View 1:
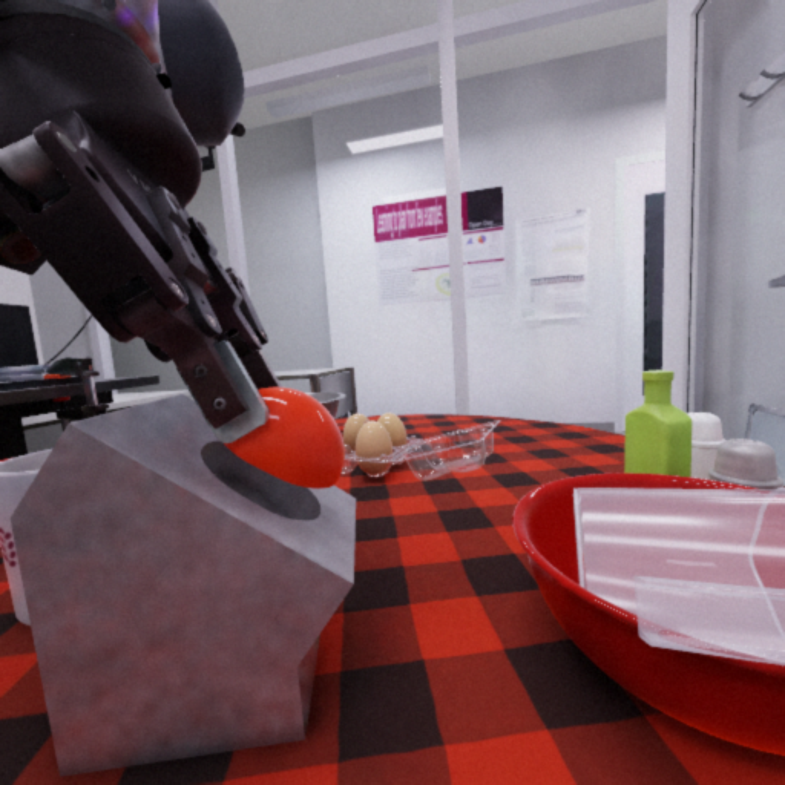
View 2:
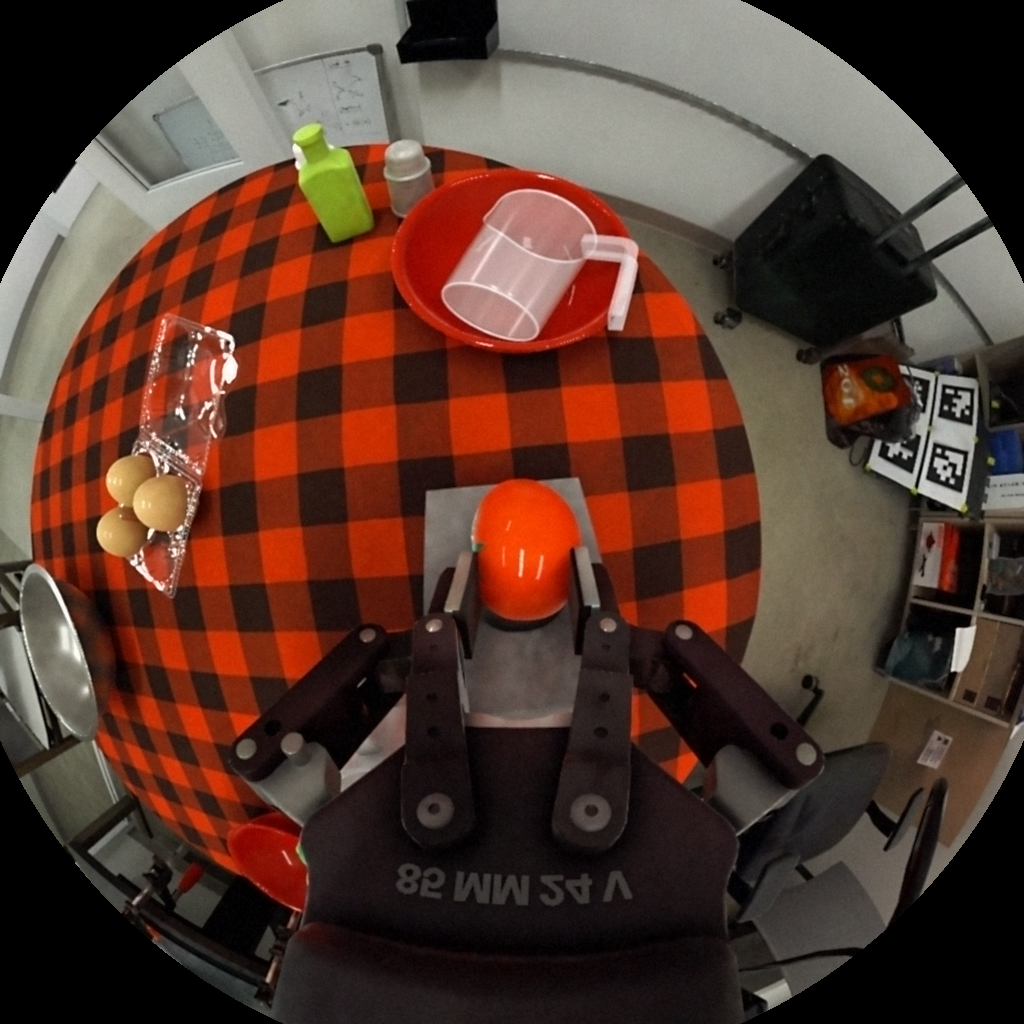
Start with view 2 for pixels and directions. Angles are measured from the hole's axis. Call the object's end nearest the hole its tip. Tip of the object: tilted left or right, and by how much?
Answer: Left by 7°

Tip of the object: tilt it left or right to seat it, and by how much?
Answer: Right by 7°

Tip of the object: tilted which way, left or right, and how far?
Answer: 7° to the left

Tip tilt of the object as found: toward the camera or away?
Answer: As found, the tip is tilted 3° away from the camera.

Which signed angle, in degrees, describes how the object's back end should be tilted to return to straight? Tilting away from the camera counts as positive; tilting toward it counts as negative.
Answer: +3°

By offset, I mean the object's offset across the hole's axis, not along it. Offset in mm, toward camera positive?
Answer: 1.2 mm

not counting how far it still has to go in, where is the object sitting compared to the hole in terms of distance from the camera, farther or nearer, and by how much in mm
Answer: nearer, 1.2 mm

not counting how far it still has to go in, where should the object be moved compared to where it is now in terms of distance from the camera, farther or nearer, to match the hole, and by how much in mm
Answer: farther, 1.2 mm

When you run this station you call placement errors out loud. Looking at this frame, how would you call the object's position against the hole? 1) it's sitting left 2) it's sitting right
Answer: 2

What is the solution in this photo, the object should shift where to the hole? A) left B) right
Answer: A
